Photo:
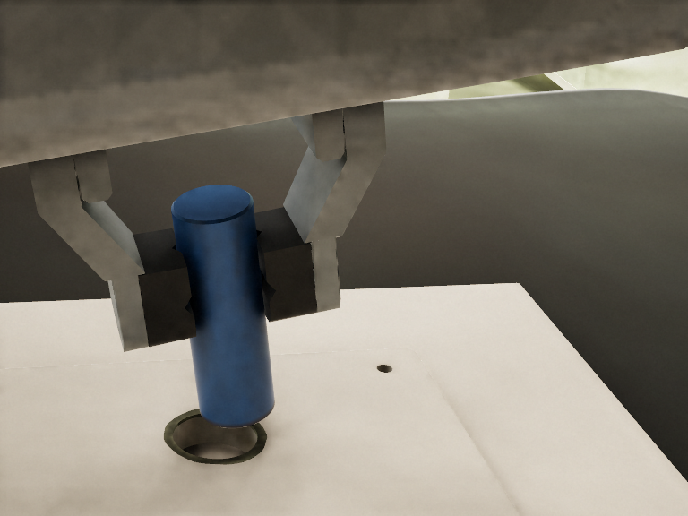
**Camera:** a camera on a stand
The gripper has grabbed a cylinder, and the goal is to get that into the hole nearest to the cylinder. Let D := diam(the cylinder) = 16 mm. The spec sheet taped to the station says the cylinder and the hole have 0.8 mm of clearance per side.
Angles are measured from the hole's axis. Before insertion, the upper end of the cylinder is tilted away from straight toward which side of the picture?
Left

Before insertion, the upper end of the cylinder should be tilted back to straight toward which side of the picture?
Right

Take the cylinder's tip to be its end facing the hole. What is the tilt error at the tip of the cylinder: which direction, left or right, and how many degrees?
Right, 9°

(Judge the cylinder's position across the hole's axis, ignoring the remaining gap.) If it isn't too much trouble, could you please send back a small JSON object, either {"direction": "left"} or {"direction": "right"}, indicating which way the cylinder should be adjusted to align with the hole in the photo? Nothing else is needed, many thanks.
{"direction": "left"}

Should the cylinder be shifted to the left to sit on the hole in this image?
Yes

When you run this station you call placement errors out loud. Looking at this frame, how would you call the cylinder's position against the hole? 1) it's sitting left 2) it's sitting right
2

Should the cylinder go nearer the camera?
Yes

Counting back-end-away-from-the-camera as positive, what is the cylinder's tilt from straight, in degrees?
-5 degrees

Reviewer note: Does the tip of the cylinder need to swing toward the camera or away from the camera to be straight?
The tip needs to swing 5° toward the camera.
